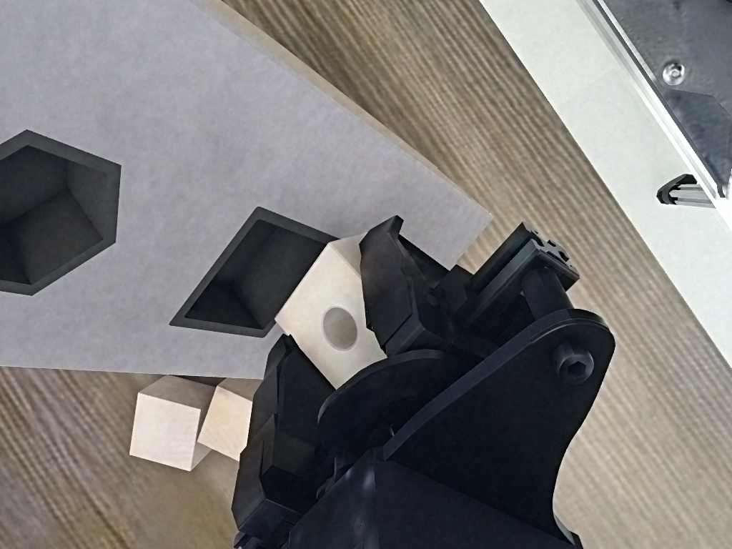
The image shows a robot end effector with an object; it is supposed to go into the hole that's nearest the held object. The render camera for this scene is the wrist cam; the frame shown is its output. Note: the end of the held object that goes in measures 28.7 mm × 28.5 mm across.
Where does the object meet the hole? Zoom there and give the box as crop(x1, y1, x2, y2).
crop(50, 50, 460, 460)
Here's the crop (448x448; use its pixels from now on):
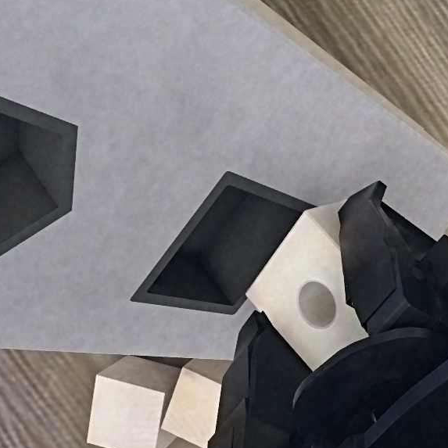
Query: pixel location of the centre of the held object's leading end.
(312, 239)
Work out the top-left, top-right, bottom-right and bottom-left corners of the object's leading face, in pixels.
(302, 206), (377, 187), (319, 266), (243, 294)
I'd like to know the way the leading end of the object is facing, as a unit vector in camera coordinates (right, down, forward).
[-0.64, -0.71, 0.29]
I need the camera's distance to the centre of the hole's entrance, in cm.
17.3 cm
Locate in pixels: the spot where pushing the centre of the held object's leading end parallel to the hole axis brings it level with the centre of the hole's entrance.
(283, 209)
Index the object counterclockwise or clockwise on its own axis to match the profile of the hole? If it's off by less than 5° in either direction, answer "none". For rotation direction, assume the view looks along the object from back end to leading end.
clockwise
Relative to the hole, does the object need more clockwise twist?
Yes.
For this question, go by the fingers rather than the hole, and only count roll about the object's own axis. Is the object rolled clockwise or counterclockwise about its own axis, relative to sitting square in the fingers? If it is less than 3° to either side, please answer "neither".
counterclockwise
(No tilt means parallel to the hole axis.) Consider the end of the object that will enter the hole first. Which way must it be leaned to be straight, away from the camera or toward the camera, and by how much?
Away from the camera, 12°
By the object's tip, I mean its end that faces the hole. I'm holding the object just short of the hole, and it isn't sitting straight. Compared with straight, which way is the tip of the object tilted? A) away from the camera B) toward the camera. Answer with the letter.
B
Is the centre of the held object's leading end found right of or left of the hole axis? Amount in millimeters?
16.0 mm right
